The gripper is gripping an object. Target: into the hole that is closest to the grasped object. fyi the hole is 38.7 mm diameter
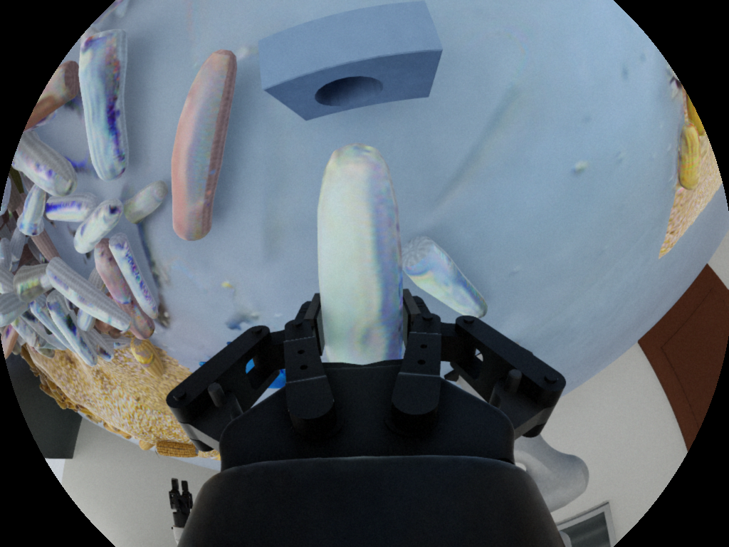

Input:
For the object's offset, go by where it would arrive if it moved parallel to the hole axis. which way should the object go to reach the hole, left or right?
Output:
right

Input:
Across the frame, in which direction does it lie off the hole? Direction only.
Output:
left

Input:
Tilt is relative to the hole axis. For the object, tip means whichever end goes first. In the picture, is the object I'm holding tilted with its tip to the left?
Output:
No

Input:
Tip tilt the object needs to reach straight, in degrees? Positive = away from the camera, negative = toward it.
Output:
-6°

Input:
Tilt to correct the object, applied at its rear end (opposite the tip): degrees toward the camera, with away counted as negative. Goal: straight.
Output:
-6°
